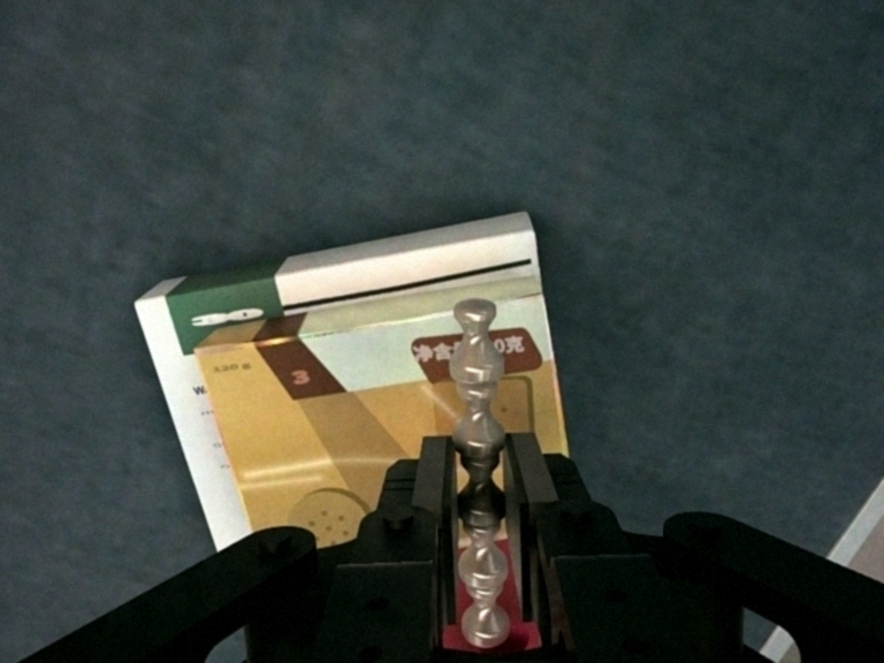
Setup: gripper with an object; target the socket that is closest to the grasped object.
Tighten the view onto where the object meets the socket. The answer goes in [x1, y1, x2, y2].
[410, 460, 610, 660]
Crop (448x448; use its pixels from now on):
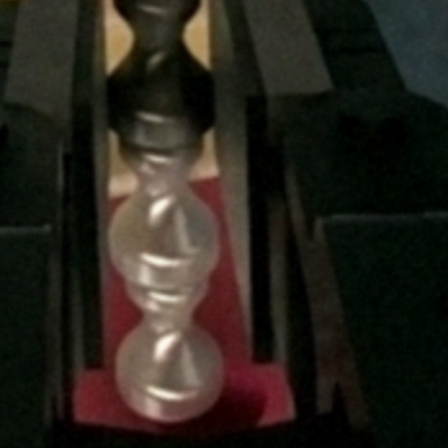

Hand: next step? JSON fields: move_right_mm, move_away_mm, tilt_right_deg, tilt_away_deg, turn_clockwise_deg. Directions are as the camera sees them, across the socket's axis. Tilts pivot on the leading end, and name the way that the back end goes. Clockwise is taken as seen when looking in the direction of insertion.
{"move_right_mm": 3.5, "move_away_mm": -0.6, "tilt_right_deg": -8, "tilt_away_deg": 1, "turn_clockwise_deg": 0}

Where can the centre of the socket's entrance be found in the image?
(208, 401)

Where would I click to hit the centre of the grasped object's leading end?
(170, 387)

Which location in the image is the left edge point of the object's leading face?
(117, 392)

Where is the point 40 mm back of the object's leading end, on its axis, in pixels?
(158, 46)

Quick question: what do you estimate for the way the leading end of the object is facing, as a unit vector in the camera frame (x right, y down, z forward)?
[0.05, 0.94, 0.33]

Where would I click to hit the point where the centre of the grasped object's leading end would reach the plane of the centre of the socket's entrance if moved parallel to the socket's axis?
(173, 405)

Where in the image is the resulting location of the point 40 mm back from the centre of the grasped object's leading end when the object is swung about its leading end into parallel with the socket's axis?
(98, 52)
